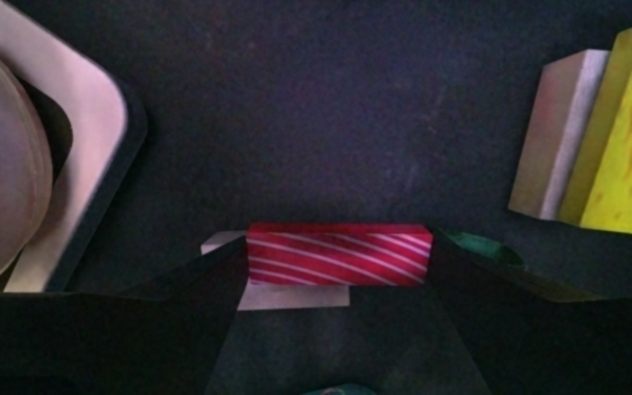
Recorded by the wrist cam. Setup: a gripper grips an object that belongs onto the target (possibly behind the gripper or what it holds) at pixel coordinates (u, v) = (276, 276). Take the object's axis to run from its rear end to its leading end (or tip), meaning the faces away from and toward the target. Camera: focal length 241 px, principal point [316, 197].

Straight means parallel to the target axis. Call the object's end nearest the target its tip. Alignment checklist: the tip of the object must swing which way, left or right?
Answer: right

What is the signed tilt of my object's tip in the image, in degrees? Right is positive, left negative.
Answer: -3°

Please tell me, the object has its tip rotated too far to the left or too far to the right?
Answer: Too far to the left.

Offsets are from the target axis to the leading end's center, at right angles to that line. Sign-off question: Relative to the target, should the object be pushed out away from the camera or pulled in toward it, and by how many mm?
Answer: Out away from the camera, 21.0 mm

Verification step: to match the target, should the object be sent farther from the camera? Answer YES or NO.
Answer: YES

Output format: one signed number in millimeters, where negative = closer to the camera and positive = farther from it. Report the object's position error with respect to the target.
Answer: -21.0

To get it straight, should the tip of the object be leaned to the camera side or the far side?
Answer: Lean it 6° to the far side.

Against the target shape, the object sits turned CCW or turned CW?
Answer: CW

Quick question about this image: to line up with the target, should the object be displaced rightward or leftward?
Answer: It should be displaced leftward.

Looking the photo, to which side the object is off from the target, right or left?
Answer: Right
